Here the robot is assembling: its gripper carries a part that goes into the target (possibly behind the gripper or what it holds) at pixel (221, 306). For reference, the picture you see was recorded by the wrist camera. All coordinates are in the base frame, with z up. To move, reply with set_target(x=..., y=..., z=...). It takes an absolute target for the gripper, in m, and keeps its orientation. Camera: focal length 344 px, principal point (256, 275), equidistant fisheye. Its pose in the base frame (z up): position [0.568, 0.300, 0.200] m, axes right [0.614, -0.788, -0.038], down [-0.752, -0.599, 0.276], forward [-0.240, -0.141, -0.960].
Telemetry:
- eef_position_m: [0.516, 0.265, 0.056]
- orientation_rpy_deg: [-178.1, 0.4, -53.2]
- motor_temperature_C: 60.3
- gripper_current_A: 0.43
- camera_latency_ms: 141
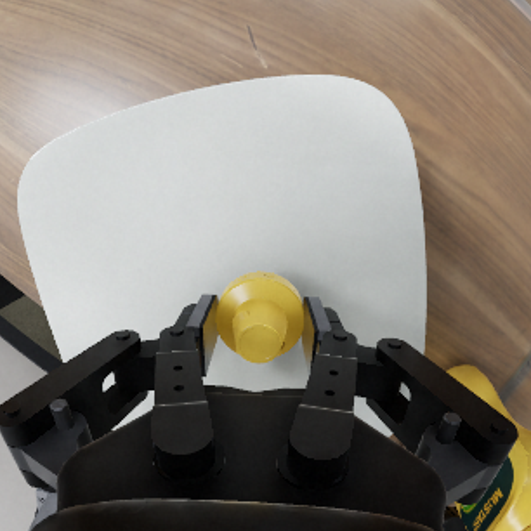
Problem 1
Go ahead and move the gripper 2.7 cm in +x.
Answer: set_target(x=0.543, y=0.265, z=0.056)

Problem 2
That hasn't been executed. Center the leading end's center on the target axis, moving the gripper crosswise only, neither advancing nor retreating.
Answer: set_target(x=0.504, y=0.281, z=0.056)
